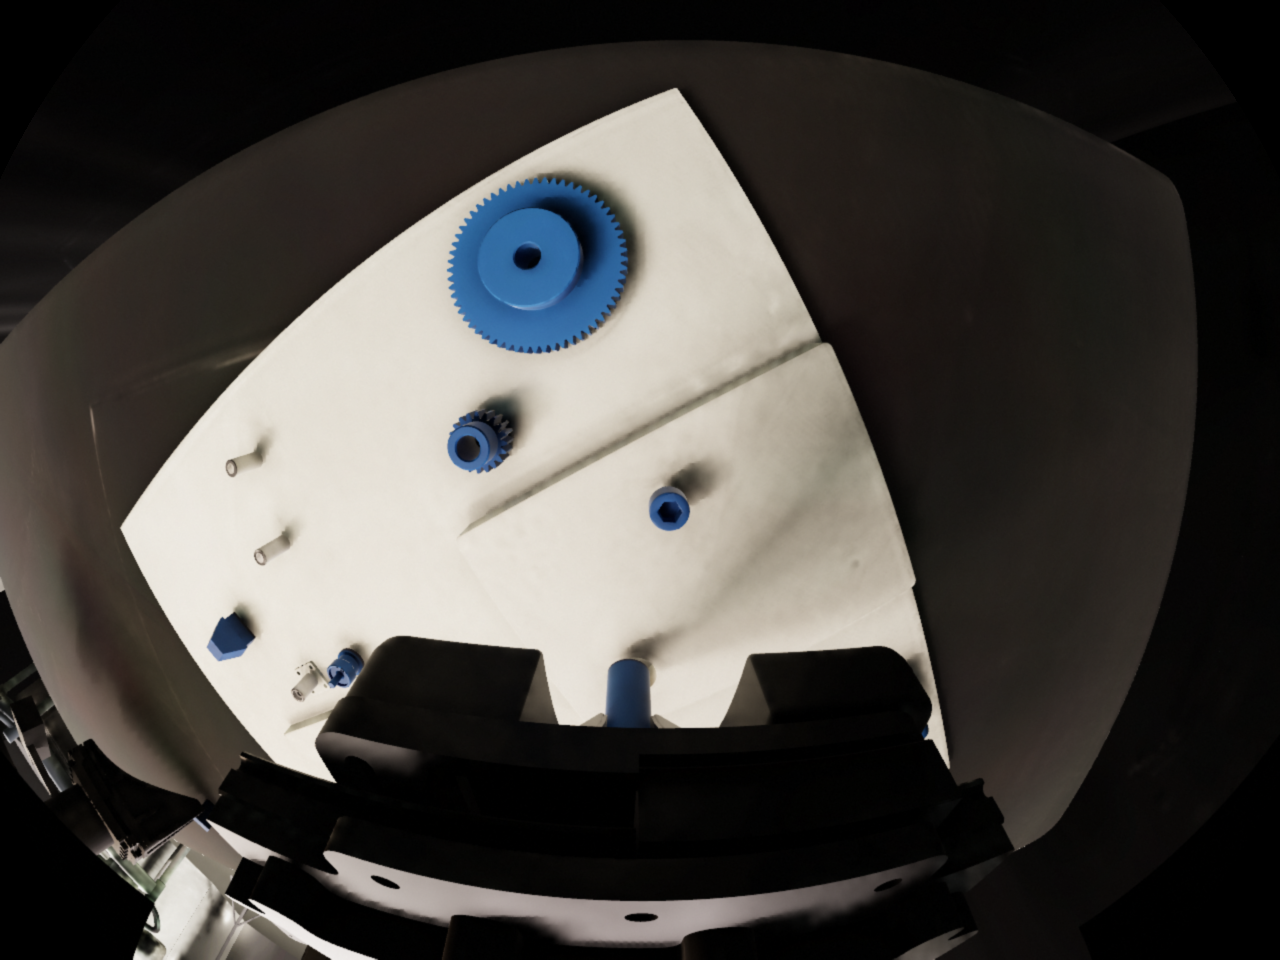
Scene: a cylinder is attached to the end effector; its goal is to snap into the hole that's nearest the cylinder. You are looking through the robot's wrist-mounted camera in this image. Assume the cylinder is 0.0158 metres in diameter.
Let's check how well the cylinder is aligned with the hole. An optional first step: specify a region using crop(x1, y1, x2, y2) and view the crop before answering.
crop(550, 610, 690, 750)
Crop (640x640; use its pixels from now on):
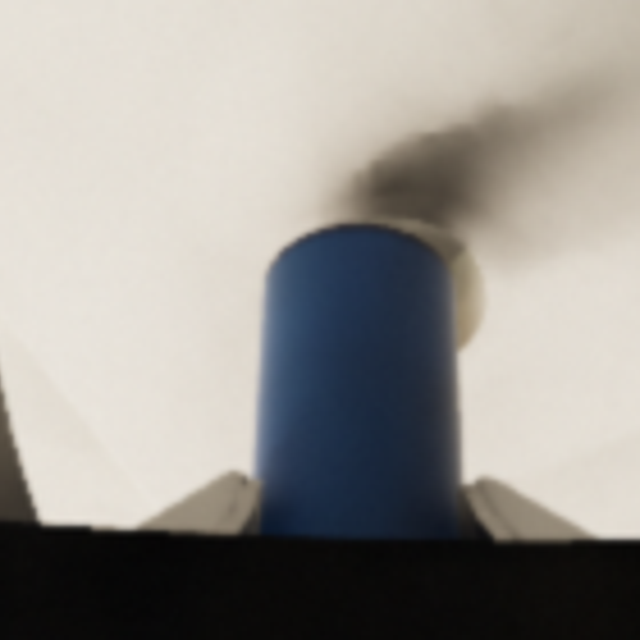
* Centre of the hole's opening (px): (388, 299)
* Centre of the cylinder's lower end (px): (359, 289)
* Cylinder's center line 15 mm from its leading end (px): (358, 418)
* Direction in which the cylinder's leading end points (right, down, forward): [-0.01, -0.35, 0.94]
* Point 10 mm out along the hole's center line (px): (389, 369)
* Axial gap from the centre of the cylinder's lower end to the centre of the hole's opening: 7 mm
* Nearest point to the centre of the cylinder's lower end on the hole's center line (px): (388, 348)
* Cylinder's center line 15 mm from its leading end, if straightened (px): (359, 402)
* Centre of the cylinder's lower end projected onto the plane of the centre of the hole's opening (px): (359, 240)
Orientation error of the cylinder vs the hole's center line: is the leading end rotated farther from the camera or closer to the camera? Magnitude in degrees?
7 deg closer
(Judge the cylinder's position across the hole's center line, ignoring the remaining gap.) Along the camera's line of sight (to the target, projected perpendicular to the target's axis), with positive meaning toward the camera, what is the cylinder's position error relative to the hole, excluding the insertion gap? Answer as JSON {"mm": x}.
{"mm": 6}
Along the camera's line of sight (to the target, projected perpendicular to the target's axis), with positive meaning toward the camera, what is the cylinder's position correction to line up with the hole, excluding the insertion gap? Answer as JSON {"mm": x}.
{"mm": -6}
